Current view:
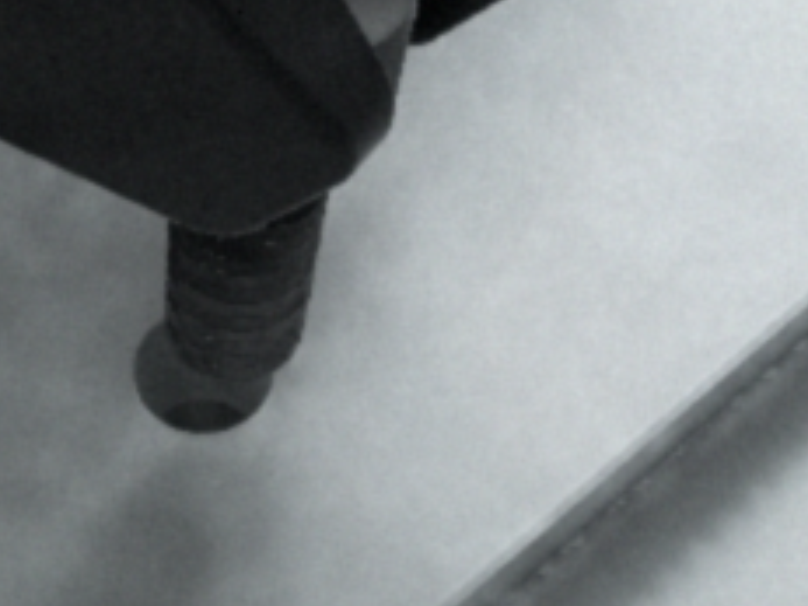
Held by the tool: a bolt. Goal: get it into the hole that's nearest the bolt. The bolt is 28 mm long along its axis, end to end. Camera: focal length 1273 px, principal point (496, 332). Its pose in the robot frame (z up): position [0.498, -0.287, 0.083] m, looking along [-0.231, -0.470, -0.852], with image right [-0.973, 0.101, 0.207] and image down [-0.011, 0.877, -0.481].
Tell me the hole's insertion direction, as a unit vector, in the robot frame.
[0.00, 0.00, -1.00]
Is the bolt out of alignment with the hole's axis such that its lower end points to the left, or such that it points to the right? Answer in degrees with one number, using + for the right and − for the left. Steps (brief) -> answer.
Lower end at (234, 327)
10 mm back along its center line: (245, 224)
If it were straight, that would be at (240, 237)
The difference has a component of 4.3 px to the right
At about 18.92 px/mm, that's 4.3 / 18.92 = 0.2 mm
Its top leans asin(0.2 / 10) = 1° that way, so its lower end points to the left
Final answer: -1
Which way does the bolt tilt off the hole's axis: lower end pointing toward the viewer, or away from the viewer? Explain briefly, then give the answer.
If it were straight, the bolt would be seen about 29° from end-on
It's seen about 34° from end-on
Its top leans 34 - 29 = 5° away from the viewer, so its lower end points toward the viewer
Final answer: toward
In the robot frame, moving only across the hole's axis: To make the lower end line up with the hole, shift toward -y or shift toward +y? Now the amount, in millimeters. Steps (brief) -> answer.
Move to the right ≈ -1.8 mm, along [-1.00, 0.04, 0.00]
Move away from the viewer ≈ 1.6 mm, along [-0.04, -1.00, 0.00]
y: -1.8 × 0.04 + 1.6 × -1.0 = -1.7 mm
Final answer: 1.7 mm -y
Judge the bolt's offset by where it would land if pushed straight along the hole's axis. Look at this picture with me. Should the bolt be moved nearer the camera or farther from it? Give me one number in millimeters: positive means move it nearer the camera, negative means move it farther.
-1.6 mm
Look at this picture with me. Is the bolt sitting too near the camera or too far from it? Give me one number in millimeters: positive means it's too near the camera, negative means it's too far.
+1.6 mm
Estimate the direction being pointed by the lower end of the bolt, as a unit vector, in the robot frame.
[0.03, 0.09, -1.00]
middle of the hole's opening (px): (203, 369)
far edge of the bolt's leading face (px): (236, 272)
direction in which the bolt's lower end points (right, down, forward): [-0.22, 0.56, 0.80]
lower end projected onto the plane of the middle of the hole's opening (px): (230, 392)
